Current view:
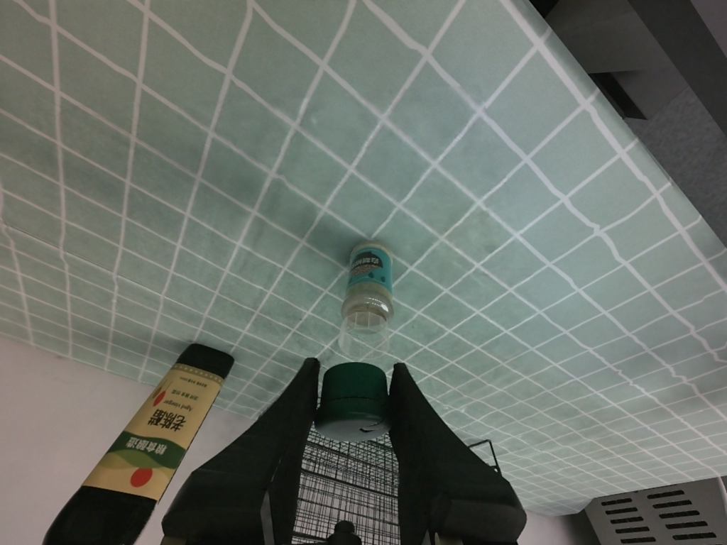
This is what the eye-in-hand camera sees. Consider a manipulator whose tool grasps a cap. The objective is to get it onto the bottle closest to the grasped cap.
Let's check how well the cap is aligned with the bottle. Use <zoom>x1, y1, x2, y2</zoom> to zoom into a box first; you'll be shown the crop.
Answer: <zoom>260, 270, 420, 430</zoom>
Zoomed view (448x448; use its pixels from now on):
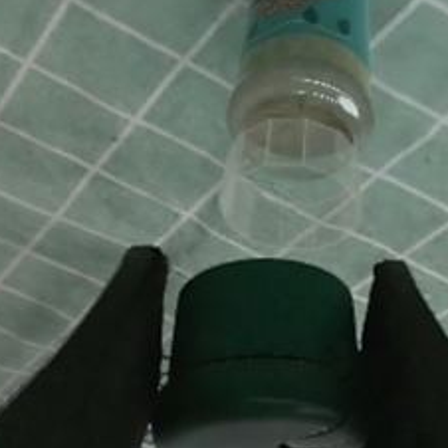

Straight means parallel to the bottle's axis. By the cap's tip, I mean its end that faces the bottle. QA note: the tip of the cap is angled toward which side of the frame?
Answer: Left

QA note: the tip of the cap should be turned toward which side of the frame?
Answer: Right

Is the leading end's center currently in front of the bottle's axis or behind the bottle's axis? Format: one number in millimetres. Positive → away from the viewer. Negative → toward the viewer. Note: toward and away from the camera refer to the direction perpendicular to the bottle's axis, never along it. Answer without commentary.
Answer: -2.9

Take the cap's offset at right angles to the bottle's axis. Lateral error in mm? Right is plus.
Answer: -3.3 mm

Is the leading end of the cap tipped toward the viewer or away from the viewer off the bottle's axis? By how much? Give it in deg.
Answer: 4 degrees toward

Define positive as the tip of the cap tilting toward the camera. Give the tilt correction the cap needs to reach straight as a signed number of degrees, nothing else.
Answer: -4
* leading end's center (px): (265, 303)
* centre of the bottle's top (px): (290, 210)
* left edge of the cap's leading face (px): (177, 301)
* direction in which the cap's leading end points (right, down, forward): [-0.01, -0.65, 0.76]
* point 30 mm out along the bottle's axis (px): (279, 345)
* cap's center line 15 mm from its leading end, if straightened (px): (257, 384)
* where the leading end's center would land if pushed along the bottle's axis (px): (276, 200)
